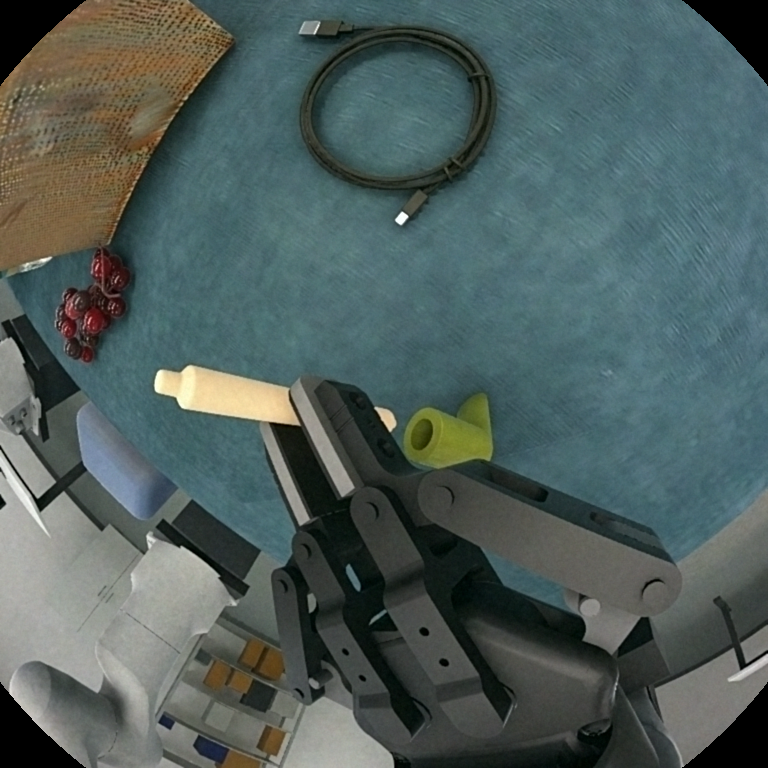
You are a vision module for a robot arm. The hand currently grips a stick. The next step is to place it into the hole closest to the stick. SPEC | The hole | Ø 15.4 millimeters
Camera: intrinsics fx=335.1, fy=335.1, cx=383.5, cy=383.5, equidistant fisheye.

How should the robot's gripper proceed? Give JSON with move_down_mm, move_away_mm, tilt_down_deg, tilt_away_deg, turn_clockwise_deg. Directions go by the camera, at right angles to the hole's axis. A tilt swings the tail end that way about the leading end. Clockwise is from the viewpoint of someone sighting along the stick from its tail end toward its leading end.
{"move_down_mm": 0.3, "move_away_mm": -0.1, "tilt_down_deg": -6, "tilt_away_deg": 23, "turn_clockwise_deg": 0}
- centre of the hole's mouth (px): (421, 434)
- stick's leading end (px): (392, 423)
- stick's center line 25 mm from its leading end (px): (355, 417)
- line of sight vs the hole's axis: 51°
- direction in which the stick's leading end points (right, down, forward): [0.58, 0.18, 0.79]
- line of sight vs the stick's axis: 35°
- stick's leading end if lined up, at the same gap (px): (392, 424)
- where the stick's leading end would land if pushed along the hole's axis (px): (421, 433)
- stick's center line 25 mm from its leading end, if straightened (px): (343, 405)
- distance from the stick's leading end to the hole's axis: 0.3 mm
